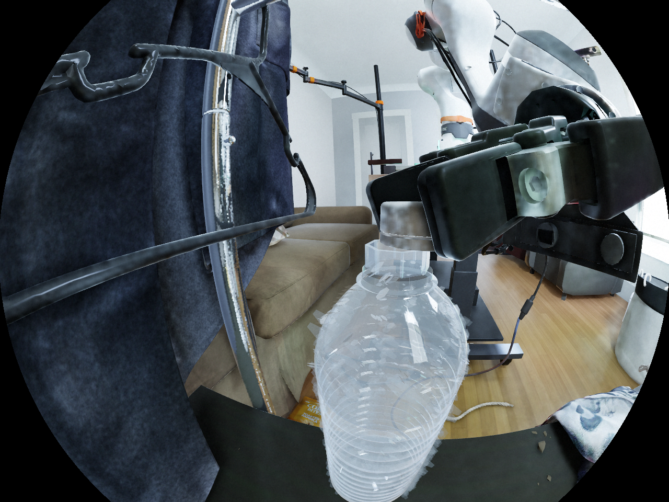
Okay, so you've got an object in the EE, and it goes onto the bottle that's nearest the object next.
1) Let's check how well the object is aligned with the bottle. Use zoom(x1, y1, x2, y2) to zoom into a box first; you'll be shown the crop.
zoom(310, 80, 570, 340)
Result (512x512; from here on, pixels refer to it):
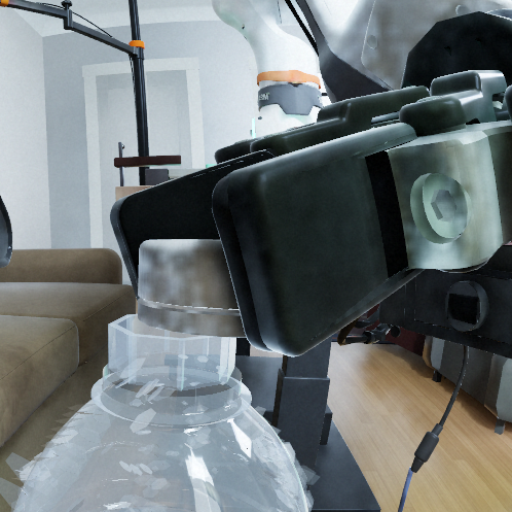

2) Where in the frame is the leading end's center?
(228, 319)

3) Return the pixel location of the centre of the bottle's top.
(173, 324)

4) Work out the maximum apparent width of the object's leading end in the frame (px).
182

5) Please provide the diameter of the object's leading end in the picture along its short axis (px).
32

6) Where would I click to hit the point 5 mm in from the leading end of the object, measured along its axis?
(229, 286)

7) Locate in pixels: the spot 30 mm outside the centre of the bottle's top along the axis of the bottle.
(171, 150)

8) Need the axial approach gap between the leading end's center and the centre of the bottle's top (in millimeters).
3.1

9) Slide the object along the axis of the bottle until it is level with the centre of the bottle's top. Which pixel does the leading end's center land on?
(227, 339)

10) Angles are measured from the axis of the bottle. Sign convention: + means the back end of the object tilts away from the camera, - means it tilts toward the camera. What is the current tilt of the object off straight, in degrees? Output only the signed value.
+2

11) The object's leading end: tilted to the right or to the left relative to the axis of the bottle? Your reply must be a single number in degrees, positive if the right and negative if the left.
+1

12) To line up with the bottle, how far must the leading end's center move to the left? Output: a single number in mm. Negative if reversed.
+9.1

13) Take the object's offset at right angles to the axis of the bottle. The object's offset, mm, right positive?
9.1 mm

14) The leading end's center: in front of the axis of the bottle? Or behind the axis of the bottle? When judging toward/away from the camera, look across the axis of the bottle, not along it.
In front

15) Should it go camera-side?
No.
